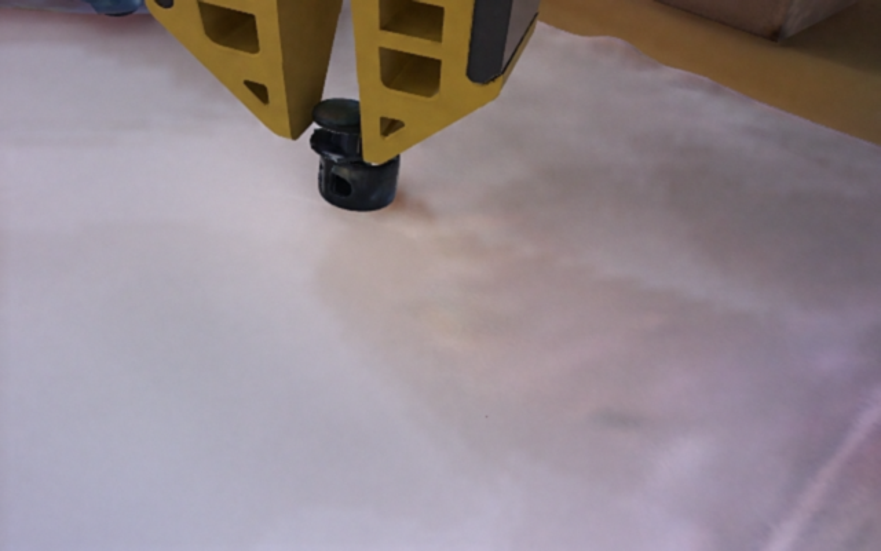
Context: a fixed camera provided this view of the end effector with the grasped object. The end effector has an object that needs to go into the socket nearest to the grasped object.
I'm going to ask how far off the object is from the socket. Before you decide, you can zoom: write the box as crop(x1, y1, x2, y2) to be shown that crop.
crop(250, 10, 450, 210)
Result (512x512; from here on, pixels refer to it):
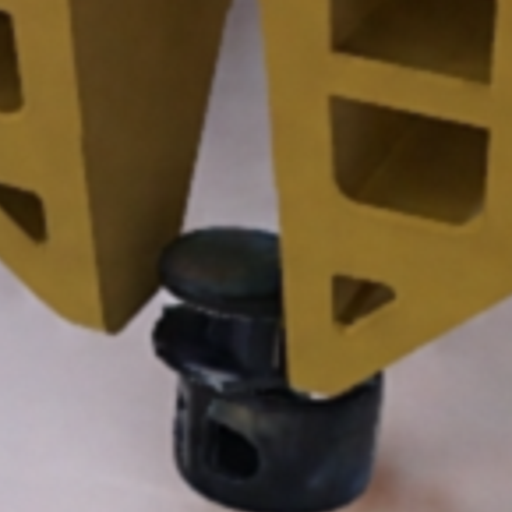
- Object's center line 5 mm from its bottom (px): (240, 292)
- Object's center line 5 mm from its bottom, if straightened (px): (240, 292)
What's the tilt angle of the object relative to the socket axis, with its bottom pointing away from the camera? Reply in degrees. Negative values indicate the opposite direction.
1
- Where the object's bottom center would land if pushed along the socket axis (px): (234, 361)
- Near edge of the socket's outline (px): (280, 397)
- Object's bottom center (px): (235, 350)
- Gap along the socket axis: 1 mm
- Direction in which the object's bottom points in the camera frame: [-0.13, 0.81, 0.57]
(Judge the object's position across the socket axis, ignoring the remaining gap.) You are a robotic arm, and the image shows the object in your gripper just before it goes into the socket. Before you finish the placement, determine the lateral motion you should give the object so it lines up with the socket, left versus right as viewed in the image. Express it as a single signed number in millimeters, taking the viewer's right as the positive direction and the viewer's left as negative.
+4 mm
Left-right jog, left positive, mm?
-4 mm
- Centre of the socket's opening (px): (283, 358)
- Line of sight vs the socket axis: 64°
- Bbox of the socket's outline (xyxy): [199, 321, 367, 398]
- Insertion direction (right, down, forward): [-0.13, 0.83, 0.55]
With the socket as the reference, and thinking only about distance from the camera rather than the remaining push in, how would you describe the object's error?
Closer to the camera than the target
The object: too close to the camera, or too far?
Too close
